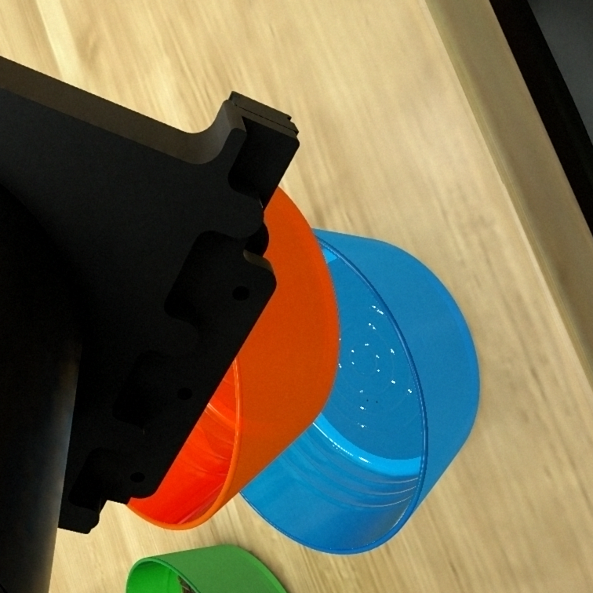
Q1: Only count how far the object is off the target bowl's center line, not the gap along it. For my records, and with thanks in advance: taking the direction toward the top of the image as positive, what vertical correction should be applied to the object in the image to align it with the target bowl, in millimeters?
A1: -33 mm
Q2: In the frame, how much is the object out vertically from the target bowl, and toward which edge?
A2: 33 mm, toward the top edge
